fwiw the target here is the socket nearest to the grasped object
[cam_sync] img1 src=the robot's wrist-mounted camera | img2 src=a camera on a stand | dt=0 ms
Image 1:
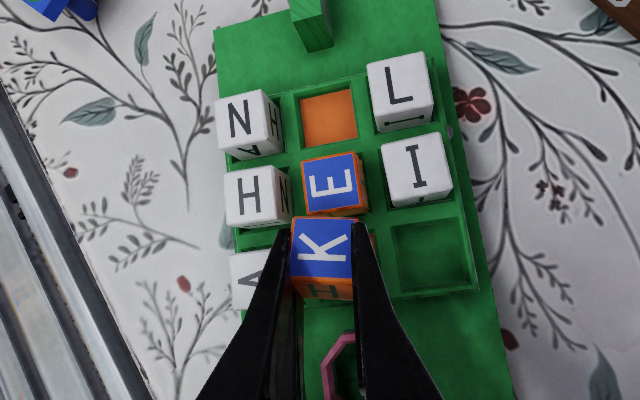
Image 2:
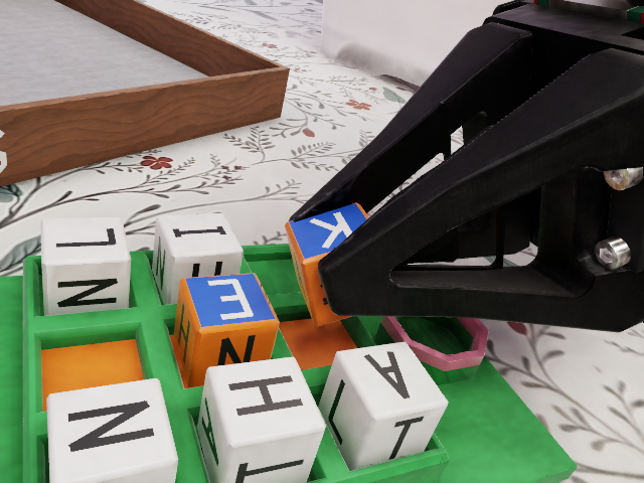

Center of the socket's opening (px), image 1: (347, 265)
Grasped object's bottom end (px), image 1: (329, 269)
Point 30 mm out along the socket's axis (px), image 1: (332, 270)
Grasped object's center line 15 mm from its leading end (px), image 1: (324, 253)
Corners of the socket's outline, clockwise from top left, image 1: (313, 238), (374, 229), (384, 294), (321, 301)
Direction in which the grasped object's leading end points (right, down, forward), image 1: [0.12, 0.48, 0.87]
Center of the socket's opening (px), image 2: (323, 331)
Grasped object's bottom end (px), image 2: (343, 294)
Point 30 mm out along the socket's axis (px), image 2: (350, 243)
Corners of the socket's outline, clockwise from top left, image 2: (270, 308), (342, 300), (378, 356), (299, 369)
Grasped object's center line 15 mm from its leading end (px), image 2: (334, 246)
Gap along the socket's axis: 16.5 mm
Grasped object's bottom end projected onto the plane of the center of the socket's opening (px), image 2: (328, 341)
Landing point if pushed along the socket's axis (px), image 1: (338, 267)

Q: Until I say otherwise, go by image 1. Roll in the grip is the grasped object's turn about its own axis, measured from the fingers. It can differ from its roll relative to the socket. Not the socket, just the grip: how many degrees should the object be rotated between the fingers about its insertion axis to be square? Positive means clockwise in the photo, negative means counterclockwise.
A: -6°

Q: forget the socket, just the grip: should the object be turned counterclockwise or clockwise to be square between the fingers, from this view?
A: counterclockwise

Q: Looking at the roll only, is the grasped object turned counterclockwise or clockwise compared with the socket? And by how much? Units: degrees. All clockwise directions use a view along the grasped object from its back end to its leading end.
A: 9° clockwise

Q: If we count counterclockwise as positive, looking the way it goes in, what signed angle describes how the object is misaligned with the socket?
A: -9°

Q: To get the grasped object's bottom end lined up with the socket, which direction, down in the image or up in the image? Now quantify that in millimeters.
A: 0.6 mm up

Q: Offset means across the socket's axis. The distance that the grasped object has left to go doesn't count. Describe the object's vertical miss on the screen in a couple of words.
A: Too far down

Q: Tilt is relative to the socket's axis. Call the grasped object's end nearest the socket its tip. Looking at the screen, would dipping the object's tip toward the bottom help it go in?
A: No

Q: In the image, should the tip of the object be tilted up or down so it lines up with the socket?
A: up

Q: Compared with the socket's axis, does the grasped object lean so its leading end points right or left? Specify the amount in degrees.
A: 5° left

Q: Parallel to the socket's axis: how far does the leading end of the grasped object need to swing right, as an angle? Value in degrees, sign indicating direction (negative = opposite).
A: 5

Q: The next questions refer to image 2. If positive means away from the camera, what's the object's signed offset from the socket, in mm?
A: -2.9 mm

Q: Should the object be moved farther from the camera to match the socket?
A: Yes
